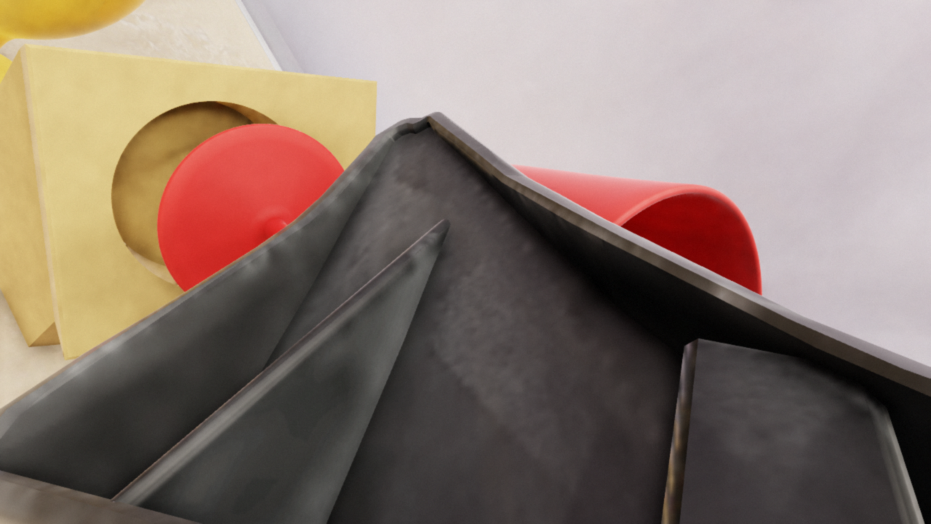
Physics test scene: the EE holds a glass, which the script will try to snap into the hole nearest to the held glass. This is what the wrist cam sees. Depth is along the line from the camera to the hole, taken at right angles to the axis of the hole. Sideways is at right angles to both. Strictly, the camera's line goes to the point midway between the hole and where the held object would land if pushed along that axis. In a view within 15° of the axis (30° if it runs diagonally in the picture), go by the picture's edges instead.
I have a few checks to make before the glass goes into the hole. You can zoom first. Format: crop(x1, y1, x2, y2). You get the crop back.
crop(0, 0, 460, 460)
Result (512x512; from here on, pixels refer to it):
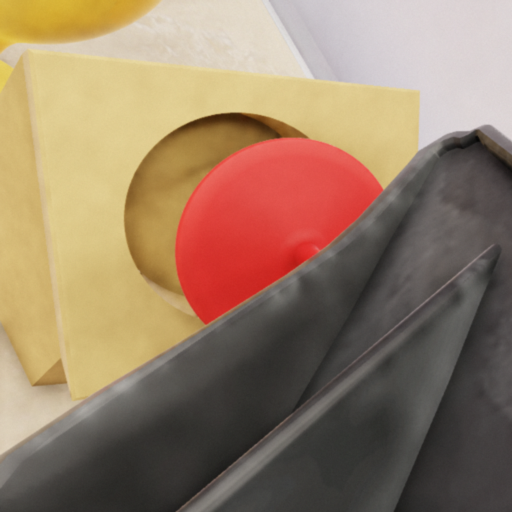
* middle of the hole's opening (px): [248, 222]
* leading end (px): [295, 249]
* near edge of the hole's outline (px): [140, 163]
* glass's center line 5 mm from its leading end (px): [301, 252]
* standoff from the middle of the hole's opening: 24.6 mm
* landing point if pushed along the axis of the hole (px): [271, 236]
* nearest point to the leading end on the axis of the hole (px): [271, 235]
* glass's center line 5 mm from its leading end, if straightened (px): [301, 252]
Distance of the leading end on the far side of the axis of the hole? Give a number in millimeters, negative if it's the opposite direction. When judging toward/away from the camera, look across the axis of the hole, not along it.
9.8
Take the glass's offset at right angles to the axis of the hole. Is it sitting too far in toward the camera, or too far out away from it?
Too far out away from it
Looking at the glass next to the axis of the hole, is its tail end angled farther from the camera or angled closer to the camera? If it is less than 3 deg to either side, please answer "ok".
ok
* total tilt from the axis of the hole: 1.4 deg
